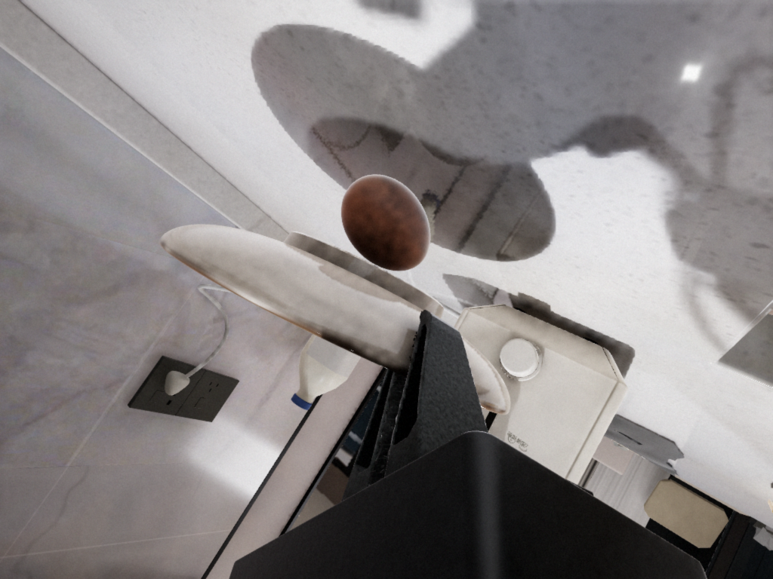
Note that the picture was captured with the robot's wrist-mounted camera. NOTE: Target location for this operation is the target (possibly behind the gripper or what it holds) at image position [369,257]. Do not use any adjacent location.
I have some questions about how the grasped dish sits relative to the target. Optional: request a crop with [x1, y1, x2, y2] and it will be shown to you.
[250, 100, 490, 340]
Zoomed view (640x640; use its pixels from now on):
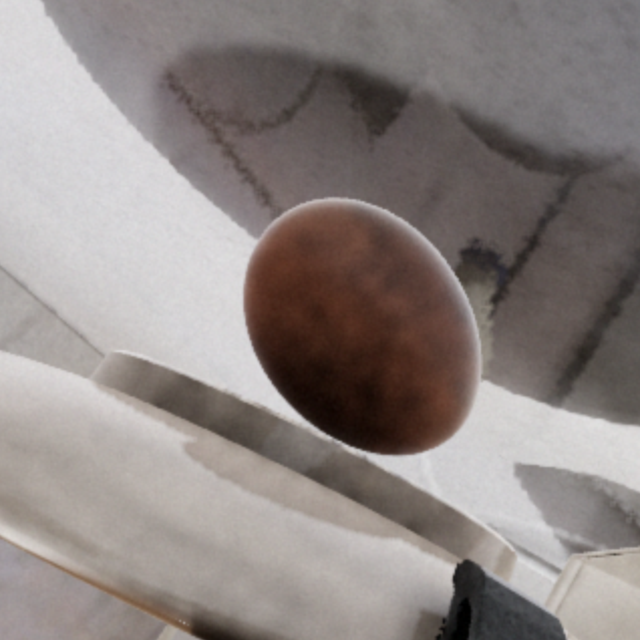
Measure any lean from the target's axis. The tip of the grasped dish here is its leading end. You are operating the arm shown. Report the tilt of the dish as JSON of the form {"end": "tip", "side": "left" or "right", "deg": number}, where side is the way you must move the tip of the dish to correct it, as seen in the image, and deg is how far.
{"end": "tip", "side": "right", "deg": 6}
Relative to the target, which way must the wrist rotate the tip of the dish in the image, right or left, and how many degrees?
Right, 6 degrees
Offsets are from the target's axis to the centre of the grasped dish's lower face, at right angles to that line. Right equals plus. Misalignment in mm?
3.7 mm
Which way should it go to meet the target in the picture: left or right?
Left
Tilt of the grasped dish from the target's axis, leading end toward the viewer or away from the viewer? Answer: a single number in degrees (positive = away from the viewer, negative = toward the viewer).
-4
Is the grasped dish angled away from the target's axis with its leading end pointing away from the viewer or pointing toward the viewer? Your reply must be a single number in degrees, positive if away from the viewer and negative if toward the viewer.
-4
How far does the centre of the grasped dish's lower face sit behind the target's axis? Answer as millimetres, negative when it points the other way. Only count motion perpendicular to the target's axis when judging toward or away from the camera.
-4.5
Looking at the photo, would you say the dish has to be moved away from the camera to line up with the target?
Yes
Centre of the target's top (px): (320, 419)
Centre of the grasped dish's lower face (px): (318, 456)
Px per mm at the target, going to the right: 5.0
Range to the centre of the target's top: 22.7 cm
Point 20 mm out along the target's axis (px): (265, 503)
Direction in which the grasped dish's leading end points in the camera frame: [0.45, -0.89, 0.07]
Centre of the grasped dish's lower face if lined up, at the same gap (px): (300, 449)
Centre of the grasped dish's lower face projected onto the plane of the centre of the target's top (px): (337, 426)
